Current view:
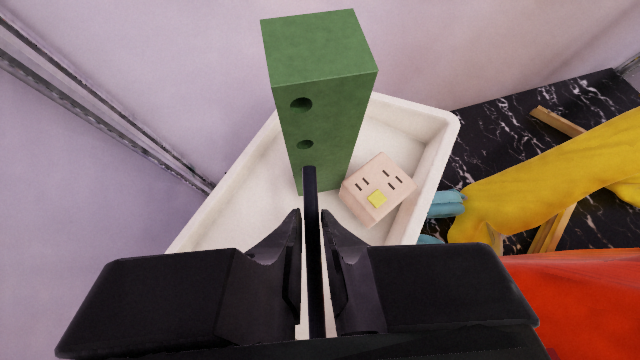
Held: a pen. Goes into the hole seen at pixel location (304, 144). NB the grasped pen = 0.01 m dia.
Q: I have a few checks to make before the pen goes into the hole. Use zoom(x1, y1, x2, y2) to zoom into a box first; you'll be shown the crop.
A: zoom(240, 130, 360, 250)
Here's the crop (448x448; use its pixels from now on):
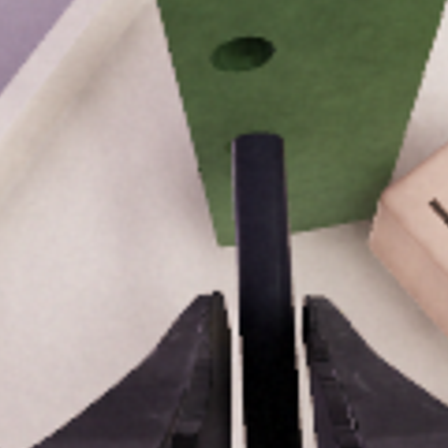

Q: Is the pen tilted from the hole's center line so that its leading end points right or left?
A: right

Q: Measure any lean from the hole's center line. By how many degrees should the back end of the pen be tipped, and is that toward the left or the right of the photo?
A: 9°, toward the right.

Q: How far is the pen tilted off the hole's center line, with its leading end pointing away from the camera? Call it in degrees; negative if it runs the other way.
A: -4

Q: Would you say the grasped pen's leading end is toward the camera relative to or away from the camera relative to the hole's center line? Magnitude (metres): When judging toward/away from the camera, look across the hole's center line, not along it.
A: away, 0.0164 m

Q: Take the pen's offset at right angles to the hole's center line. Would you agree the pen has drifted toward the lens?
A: No
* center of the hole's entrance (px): [242, 55]
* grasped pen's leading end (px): [257, 141]
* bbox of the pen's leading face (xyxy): [231, 132, 284, 150]
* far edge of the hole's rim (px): [246, 71]
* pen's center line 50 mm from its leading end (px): [271, 414]
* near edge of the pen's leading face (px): [255, 132]
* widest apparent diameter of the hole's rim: 66 px
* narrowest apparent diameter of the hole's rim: 34 px
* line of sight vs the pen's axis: 70 deg

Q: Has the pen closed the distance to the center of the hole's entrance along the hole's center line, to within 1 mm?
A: no
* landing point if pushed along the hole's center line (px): [248, 98]
